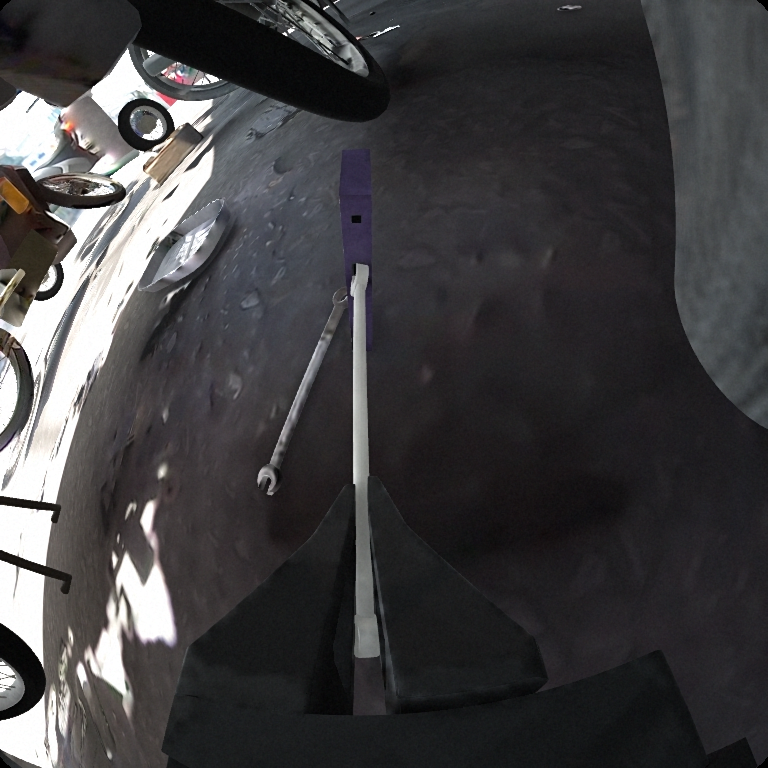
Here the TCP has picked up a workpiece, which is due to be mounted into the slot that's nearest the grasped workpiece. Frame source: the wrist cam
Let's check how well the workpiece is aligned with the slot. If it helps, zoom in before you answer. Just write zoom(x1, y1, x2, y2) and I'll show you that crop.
zoom(260, 200, 450, 390)
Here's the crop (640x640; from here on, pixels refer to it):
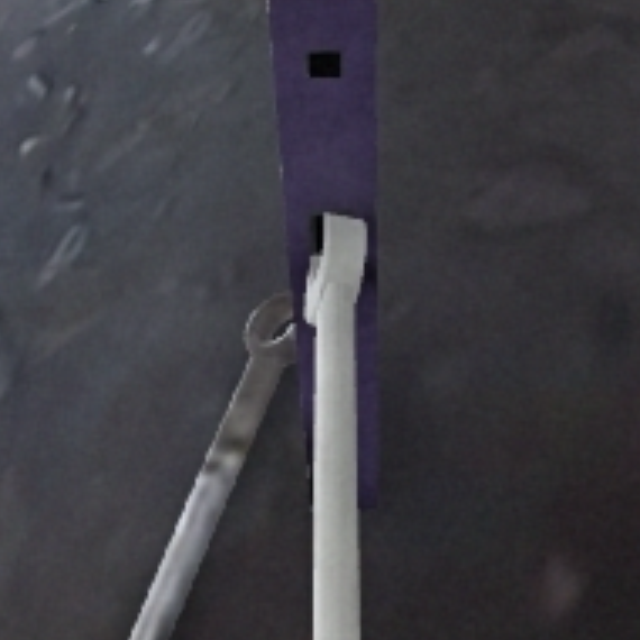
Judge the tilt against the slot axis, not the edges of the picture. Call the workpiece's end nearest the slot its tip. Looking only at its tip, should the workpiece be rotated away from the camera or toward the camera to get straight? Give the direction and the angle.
Toward the camera, 8°
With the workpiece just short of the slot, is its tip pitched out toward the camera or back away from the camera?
Back away from the camera
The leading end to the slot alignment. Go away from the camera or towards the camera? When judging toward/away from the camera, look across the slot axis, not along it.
Away
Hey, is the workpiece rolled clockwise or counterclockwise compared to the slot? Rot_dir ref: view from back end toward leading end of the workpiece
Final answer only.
Clockwise
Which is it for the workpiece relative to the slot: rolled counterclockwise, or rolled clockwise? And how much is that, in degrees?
16° clockwise
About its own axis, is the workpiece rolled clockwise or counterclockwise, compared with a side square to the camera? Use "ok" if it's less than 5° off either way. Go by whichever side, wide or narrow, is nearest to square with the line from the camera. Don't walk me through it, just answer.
Clockwise
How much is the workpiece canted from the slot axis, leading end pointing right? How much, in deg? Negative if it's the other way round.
0
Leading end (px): (335, 237)
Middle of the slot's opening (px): (332, 253)
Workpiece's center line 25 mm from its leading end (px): (334, 359)
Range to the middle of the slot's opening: 18.0 cm
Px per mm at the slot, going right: 7.0
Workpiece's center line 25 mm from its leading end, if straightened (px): (336, 377)
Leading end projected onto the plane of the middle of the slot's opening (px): (335, 231)
